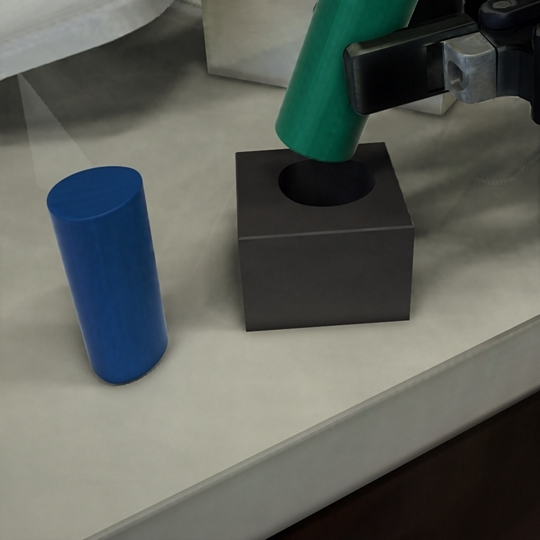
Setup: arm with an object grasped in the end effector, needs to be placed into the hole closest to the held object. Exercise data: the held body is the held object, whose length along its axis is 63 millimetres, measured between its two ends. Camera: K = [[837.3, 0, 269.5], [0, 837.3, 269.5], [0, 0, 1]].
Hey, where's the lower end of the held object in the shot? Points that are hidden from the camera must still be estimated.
(313, 140)

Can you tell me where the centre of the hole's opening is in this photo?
(325, 180)

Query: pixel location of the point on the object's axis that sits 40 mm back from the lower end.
(357, 23)

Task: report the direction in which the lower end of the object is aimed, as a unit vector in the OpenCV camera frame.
[-0.30, 0.77, 0.56]

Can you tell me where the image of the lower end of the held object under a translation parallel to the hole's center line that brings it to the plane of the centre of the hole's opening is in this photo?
(314, 183)

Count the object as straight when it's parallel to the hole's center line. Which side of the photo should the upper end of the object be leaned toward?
The left.

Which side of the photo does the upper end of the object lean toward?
The right.

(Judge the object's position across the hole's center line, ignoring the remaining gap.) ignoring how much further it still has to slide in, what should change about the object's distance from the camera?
make it farther

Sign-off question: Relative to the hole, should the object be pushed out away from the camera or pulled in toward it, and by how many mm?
Out away from the camera, 1.5 mm

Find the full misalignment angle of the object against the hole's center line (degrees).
20°
